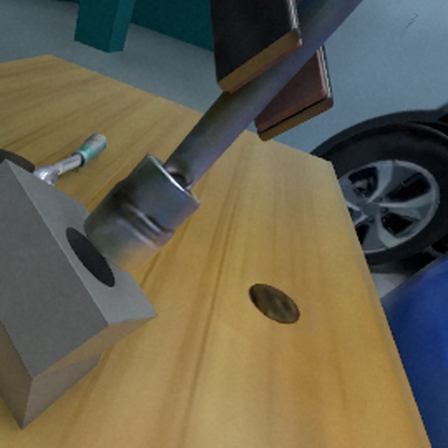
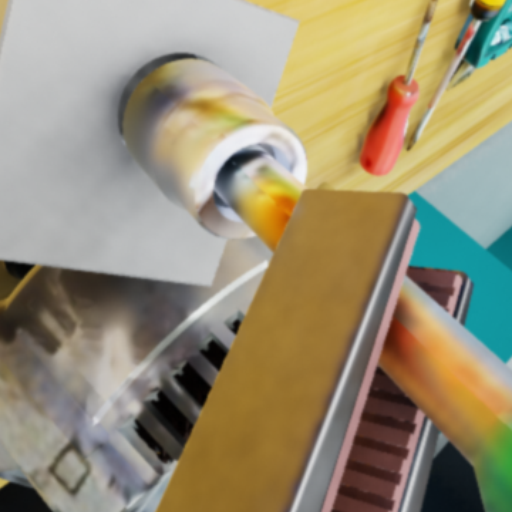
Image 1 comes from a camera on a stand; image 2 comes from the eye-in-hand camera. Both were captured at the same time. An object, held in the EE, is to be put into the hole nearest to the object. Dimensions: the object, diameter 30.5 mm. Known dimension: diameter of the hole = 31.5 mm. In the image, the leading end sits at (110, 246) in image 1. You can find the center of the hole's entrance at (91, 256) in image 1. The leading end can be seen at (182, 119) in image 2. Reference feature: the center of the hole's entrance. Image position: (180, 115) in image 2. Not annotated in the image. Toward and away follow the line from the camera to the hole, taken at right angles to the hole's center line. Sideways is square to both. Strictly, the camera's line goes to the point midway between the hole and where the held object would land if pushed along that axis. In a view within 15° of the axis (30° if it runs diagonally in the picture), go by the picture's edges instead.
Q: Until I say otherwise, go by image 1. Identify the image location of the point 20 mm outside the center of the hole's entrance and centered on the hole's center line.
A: (128, 226)
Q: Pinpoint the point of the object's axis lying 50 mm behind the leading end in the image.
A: (206, 146)
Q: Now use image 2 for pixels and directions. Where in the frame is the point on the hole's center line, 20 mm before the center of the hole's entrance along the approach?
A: (205, 138)
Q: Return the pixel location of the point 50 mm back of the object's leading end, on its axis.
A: (287, 214)
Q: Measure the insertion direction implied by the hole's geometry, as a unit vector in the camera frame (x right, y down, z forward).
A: [-0.44, -0.38, 0.82]
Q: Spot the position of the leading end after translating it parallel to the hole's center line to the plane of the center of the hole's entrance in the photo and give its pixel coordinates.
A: (172, 109)
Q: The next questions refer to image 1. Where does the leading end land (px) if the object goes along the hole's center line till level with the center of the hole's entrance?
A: (94, 259)
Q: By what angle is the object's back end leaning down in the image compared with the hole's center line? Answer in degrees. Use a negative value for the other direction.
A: -7
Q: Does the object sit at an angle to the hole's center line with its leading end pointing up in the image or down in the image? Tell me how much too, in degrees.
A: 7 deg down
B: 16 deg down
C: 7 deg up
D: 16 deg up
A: A
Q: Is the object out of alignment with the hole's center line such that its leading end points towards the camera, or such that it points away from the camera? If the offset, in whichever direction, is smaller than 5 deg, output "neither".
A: Away
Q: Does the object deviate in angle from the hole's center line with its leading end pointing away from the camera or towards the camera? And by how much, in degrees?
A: Away, 7 deg
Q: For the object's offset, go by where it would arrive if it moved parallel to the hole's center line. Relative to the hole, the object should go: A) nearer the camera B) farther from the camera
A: A
